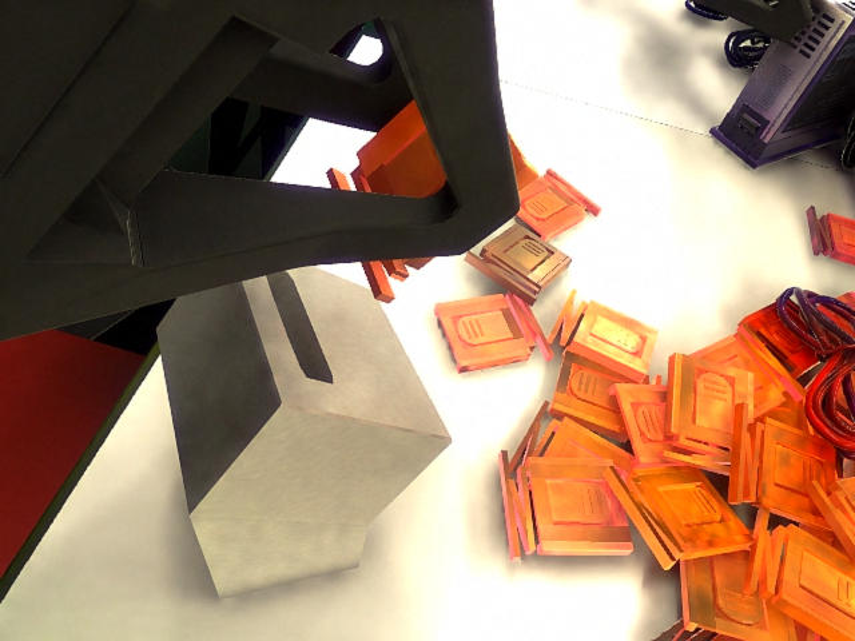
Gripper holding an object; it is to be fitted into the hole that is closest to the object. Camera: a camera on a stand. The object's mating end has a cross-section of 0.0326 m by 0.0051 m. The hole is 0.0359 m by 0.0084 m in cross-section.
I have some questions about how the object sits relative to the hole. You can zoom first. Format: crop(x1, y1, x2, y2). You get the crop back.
crop(140, 100, 530, 490)
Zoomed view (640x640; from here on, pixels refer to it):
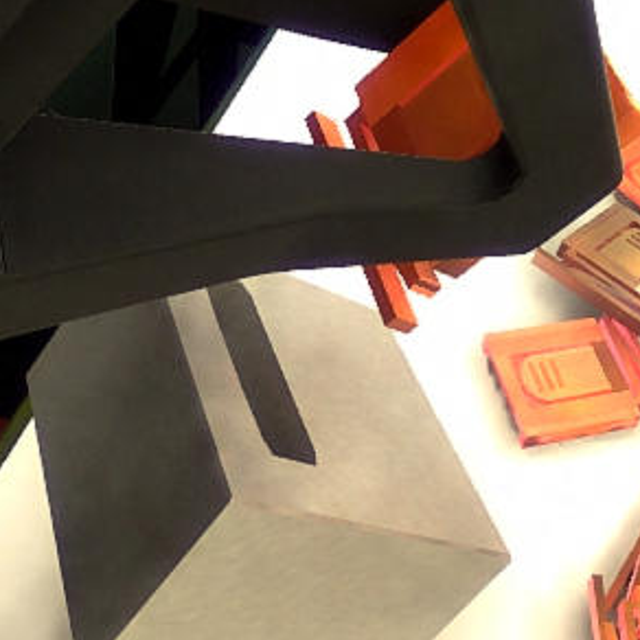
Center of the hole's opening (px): [255, 360]
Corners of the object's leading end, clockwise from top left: [303, 118], [325, 131], [407, 334], [384, 326]
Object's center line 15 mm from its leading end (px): [443, 143]
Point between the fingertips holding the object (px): [521, 108]
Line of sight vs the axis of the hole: 62°
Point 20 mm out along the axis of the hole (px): [345, 246]
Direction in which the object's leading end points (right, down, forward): [-0.74, 0.54, 0.40]
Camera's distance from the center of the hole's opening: 13.8 cm
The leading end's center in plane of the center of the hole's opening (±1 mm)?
No
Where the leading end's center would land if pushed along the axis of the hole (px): [245, 358]
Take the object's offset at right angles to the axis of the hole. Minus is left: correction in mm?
1.1 mm
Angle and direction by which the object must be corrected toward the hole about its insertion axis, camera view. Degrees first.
8° clockwise
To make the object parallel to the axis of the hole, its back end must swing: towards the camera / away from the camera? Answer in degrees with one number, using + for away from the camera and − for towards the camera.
6
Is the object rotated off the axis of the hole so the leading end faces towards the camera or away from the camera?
Away
